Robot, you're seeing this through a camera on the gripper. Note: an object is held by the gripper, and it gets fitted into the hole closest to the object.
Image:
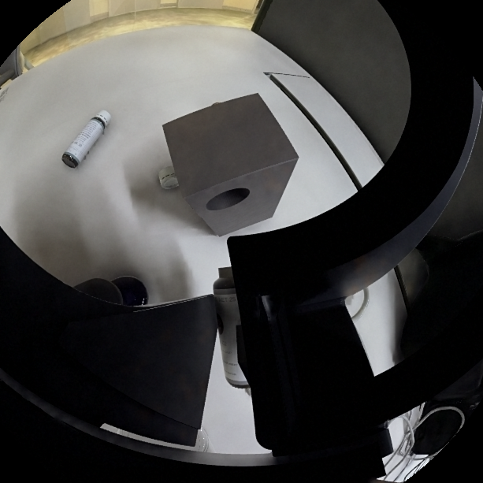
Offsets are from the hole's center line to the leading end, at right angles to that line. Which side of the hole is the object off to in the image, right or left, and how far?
Left, 10.3 mm
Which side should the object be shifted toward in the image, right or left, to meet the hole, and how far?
Right, 10.3 mm
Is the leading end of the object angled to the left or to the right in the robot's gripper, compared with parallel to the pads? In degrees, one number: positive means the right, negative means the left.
2
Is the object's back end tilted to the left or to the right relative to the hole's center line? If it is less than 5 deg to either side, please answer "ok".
Left
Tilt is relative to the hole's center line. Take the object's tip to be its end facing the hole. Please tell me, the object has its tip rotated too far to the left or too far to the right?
Too far to the right.
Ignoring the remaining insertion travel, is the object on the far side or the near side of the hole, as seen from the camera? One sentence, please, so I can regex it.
It is on the far side.
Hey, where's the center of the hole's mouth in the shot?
[228, 199]
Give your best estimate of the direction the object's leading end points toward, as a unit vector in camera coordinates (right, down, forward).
[-0.11, -0.99, 0.11]
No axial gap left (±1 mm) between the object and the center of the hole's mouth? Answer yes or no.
No
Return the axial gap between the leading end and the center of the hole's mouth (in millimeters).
33.7
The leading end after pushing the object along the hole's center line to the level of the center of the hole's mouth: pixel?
[212, 210]
